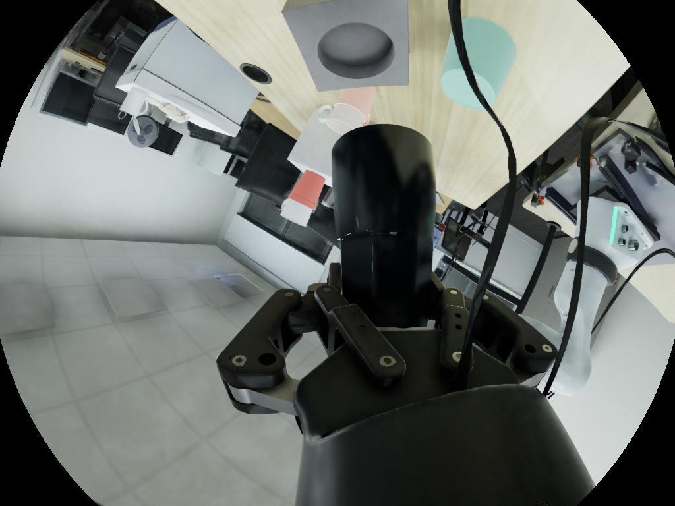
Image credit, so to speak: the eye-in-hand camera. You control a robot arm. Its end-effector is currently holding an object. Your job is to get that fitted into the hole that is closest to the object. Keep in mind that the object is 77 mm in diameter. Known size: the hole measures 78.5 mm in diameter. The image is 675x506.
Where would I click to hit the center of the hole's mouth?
[356, 53]
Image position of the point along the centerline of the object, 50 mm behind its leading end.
[384, 218]
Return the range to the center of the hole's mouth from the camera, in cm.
27.4 cm
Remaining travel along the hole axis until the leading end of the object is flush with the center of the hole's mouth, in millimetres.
130 mm
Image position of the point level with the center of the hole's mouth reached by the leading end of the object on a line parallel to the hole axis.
[376, 55]
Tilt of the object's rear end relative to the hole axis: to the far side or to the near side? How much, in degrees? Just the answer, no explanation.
Near side, 3 degrees
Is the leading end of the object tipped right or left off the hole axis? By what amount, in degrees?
Left, 1 degree
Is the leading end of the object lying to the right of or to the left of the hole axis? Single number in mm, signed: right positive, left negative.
+20
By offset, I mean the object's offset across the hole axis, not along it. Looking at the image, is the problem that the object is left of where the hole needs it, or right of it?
It's right of it.
